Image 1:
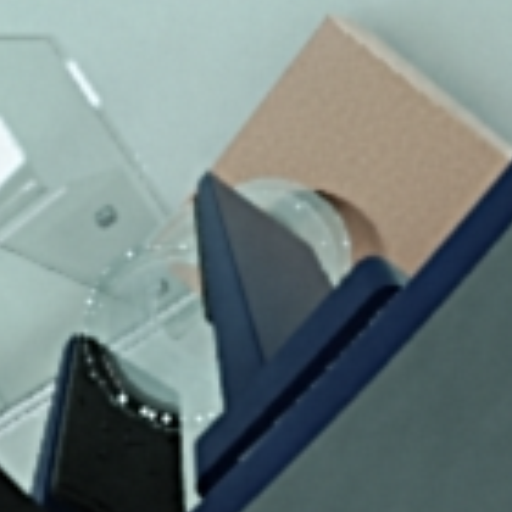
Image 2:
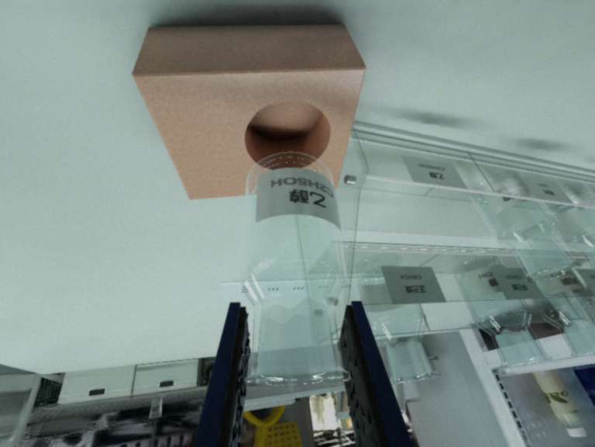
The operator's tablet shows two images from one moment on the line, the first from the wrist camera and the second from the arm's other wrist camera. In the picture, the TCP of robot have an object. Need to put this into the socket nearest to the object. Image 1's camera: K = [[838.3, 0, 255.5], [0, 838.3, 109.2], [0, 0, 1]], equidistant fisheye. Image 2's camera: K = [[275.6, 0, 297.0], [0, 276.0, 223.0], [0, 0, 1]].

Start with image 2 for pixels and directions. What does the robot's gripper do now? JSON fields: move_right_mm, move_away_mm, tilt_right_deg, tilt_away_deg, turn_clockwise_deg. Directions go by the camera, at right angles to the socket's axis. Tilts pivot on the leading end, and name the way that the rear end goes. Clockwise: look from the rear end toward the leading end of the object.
{"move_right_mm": 2.6, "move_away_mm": -9.5, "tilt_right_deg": 5, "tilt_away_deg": 0, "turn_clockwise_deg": 0}
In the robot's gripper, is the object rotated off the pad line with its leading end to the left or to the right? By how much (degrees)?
Left, 1°
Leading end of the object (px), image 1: (274, 256)
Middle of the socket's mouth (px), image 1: (313, 263)
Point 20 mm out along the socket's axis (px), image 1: (298, 281)
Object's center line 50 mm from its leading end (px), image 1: (228, 293)
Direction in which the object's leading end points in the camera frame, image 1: [0.23, 0.00, 0.97]
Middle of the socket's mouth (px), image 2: (287, 140)
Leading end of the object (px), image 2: (289, 182)
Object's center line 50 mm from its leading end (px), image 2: (292, 274)
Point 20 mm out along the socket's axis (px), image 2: (292, 168)
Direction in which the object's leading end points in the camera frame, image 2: [-0.04, -0.84, 0.53]
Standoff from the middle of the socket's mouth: 20.4 mm
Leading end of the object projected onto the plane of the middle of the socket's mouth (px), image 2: (285, 154)
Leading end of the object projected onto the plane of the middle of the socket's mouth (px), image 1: (291, 239)
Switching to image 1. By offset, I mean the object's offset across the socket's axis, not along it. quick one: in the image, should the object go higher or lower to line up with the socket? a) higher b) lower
b
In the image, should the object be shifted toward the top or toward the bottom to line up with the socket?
Toward the bottom
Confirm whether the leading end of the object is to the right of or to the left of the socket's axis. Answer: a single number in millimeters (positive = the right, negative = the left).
-6.8
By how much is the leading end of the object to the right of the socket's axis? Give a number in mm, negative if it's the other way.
-6.8
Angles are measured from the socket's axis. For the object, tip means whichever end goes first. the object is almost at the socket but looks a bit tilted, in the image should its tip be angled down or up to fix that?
its tip should be angled up.
